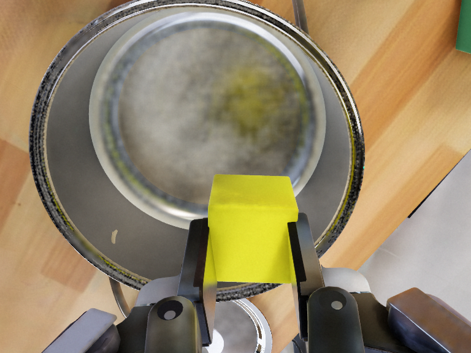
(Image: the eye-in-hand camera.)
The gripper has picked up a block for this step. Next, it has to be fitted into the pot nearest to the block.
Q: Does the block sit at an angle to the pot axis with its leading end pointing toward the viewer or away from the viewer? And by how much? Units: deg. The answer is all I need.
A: Away, 3.0 deg

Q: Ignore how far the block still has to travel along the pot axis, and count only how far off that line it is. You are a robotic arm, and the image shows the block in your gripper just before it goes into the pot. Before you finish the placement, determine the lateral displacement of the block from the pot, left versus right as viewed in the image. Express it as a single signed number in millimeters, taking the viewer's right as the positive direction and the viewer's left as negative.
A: +22.1 mm

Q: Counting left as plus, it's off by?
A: -22.1 mm

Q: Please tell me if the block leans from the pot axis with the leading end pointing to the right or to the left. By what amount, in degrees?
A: Right, 0.5 deg

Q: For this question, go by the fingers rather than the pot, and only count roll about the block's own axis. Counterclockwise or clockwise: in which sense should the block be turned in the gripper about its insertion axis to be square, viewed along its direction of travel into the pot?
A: Counterclockwise

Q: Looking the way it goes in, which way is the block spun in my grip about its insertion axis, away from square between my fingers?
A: Clockwise

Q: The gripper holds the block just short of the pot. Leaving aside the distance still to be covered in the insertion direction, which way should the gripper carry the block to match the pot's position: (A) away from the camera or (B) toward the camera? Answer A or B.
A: B

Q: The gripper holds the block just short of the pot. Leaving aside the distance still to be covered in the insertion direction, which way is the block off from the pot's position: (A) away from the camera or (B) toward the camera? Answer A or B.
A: A
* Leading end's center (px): [250, 208]
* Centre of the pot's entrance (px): [197, 170]
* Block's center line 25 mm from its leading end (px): [251, 240]
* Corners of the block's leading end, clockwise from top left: [213, 173], [290, 175], [284, 241], [213, 239]
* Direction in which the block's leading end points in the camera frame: [0.02, -0.37, 0.93]
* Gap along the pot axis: 3.4 mm
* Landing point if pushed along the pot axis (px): [250, 204]
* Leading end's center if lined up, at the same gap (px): [196, 174]
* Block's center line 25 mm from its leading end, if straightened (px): [251, 244]
